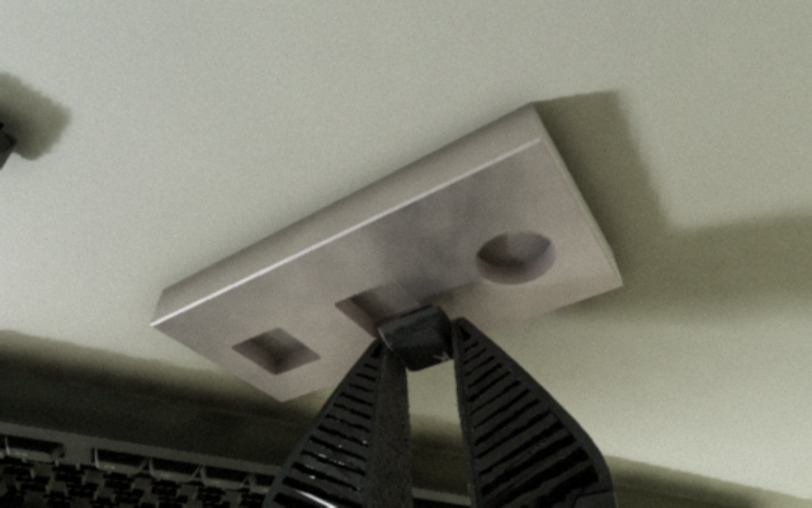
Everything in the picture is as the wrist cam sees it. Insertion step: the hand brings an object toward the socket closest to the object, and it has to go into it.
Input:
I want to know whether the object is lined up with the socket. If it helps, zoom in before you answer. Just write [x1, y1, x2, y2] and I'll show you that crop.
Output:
[300, 210, 570, 480]
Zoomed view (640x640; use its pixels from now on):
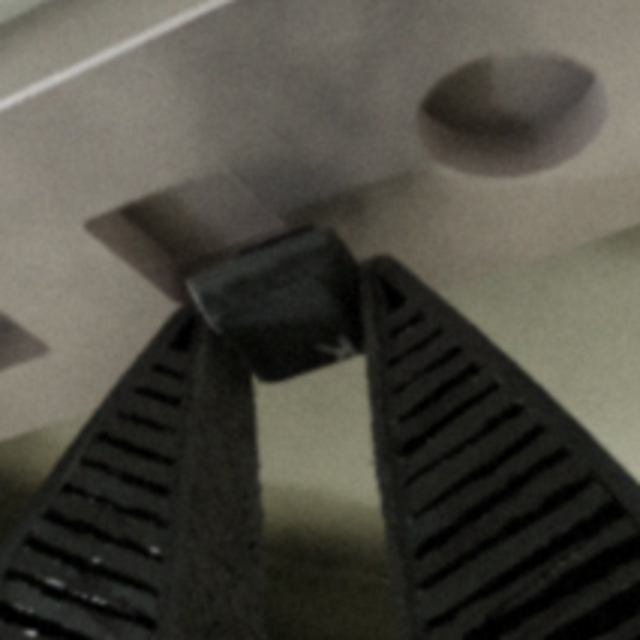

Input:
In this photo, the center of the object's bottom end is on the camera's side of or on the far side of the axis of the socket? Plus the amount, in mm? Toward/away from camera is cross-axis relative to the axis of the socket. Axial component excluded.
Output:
0.6 mm to the far side

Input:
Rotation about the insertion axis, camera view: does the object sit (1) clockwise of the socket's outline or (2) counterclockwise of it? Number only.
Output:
1

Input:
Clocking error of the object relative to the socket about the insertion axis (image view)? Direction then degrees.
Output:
CW 4 deg

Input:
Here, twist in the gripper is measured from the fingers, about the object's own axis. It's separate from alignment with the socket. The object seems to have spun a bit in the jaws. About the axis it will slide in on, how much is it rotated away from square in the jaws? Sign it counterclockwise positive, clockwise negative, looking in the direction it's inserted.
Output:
9°

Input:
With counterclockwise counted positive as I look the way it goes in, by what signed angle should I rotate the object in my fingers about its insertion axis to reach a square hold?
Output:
-9°

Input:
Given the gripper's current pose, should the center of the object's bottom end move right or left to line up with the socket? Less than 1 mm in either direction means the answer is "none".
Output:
left

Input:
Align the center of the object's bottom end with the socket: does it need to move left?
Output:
yes

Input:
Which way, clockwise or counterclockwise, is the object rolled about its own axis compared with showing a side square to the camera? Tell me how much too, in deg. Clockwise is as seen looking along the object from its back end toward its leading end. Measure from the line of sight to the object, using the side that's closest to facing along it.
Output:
27° counterclockwise

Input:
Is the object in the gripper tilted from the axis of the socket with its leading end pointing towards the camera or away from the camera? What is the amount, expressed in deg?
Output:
8° away

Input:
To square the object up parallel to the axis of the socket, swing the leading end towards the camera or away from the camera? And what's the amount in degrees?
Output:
8° towards
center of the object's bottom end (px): [293, 265]
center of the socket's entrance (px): [199, 239]
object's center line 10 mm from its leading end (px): [294, 333]
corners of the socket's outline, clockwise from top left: [78, 224], [222, 164], [316, 255], [178, 305]
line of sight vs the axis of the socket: 54°
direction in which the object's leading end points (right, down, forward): [0.01, -0.64, 0.77]
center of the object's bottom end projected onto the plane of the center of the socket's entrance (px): [292, 243]
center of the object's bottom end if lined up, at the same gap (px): [198, 261]
